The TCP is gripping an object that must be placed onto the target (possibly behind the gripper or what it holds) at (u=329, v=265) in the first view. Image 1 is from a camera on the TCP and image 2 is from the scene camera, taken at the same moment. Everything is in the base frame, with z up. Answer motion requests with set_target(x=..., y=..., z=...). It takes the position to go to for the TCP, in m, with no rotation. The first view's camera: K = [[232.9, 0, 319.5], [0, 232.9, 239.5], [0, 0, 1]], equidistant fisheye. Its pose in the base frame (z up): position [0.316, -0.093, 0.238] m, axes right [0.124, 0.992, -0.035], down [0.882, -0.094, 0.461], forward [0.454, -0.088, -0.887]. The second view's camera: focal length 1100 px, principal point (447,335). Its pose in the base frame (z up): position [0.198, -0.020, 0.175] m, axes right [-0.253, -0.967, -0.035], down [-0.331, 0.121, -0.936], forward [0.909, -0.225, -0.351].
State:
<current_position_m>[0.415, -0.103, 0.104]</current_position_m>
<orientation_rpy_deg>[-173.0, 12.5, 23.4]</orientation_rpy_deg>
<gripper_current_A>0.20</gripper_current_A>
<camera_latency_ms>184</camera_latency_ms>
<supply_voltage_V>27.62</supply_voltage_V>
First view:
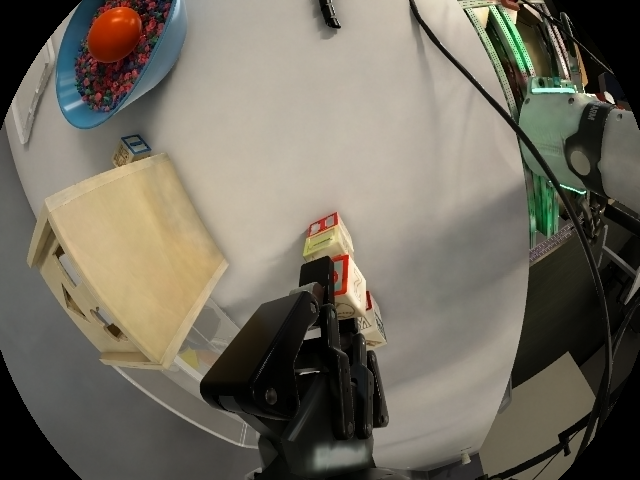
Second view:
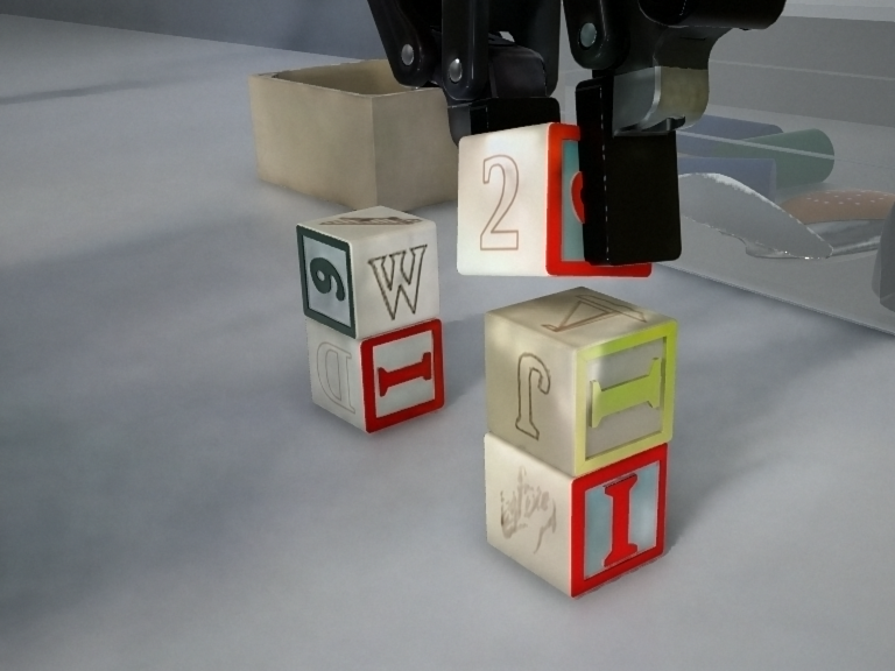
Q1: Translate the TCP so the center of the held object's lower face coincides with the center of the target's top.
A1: set_target(x=0.415, y=-0.109, z=0.095)
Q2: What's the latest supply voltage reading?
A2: 27.62 V
